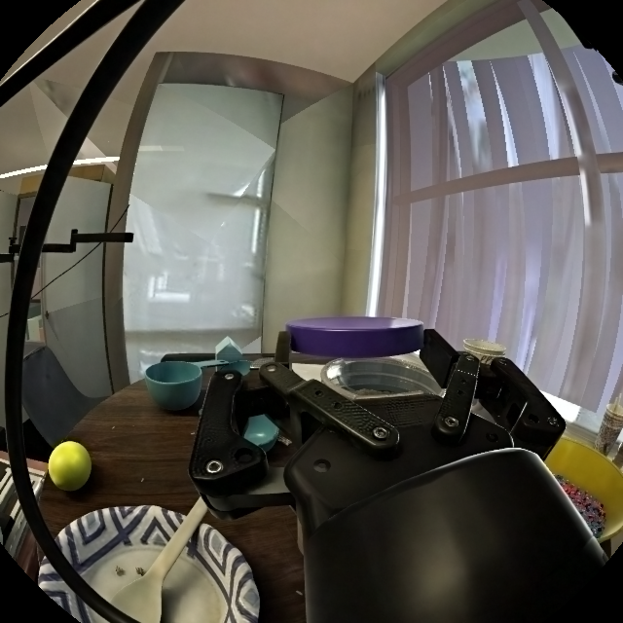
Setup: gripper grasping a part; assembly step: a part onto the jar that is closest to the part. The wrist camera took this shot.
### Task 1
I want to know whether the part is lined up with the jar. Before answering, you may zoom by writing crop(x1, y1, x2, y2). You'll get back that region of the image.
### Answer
crop(220, 240, 510, 530)
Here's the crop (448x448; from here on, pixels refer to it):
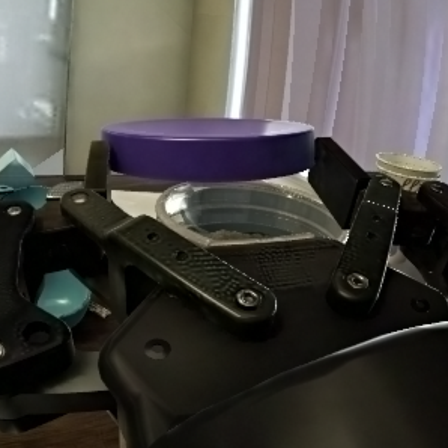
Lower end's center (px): (207, 158)
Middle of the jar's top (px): (255, 207)
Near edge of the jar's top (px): (256, 250)
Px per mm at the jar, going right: 2.3
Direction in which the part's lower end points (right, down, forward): [0.01, 1.00, 0.05]
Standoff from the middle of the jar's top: 17.9 mm
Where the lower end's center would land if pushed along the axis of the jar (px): (202, 196)
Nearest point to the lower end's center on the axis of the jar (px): (262, 168)
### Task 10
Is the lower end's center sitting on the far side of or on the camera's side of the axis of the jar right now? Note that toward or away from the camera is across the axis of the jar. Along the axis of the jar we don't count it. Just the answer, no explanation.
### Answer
Far side
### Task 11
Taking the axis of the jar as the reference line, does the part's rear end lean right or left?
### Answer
Left
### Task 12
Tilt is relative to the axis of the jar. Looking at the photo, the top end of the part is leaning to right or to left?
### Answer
left
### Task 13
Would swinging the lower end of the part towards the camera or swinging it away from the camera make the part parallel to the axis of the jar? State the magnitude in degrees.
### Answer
Away, 4 degrees
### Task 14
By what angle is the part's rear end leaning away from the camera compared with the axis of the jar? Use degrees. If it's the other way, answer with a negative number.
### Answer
+4
